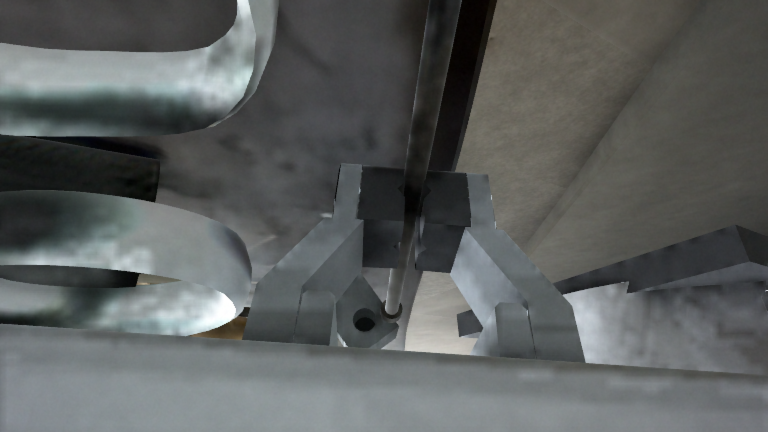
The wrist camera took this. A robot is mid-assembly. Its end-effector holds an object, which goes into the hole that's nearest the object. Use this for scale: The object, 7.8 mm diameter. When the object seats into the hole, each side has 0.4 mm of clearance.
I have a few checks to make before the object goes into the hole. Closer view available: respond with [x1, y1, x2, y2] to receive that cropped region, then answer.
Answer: [350, 240, 460, 350]
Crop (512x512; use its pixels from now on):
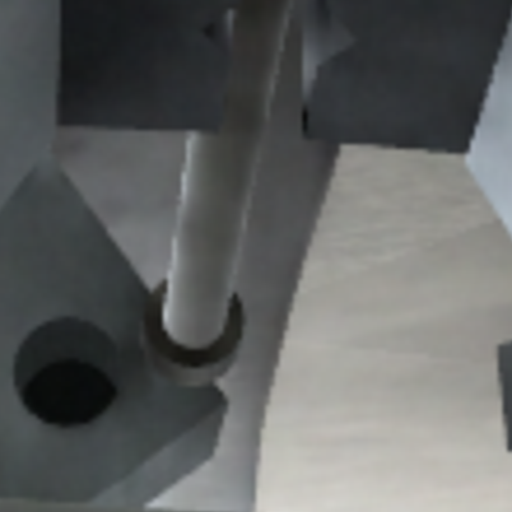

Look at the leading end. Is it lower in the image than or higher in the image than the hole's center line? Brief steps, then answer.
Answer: Leading end at (190, 338), hole at (67, 371)
Gap along the axis ≈ 3.4 mm
Pushed straight in, it lands at (189, 347)
Its miss has a component of 24.2 px toward the top of the picture
Scale that way ≈ 12.47 px/mm
Offset = 24.2 / 12.47 = 1.9 mm
Answer: Higher

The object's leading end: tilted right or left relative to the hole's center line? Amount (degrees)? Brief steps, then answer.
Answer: Leading end at (190, 338)
50 mm back along its center line: (244, 32)
If it were straight, that would be at (226, 145)
The difference has a component of 20.5 px right
At about 17.11 px/mm, that's 20.5 / 17.11 = 1.2 mm
Its rear end leans asin(1.2 / 50) = 1° that way, so its leading end points left
Answer: 1° left

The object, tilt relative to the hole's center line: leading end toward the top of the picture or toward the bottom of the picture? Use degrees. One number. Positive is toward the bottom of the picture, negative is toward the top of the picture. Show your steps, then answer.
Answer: Leading end at (190, 338)
50 mm back along its center line: (244, 32)
If it were straight, that would be at (226, 145)
The difference has a component of 116.9 px toward the top of the picture
At about 16.25 px/mm, that's 116.9 / 16.25 = 7.2 mm
Its rear end leans asin(7.2 / 50) = 8° that way, so its leading end points toward the bottom of the picture
Answer: 8

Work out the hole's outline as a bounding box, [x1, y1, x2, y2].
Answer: [12, 316, 122, 427]

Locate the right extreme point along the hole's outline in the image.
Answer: (122, 371)

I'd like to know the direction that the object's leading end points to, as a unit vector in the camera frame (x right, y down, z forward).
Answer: [-0.05, 0.54, 0.84]
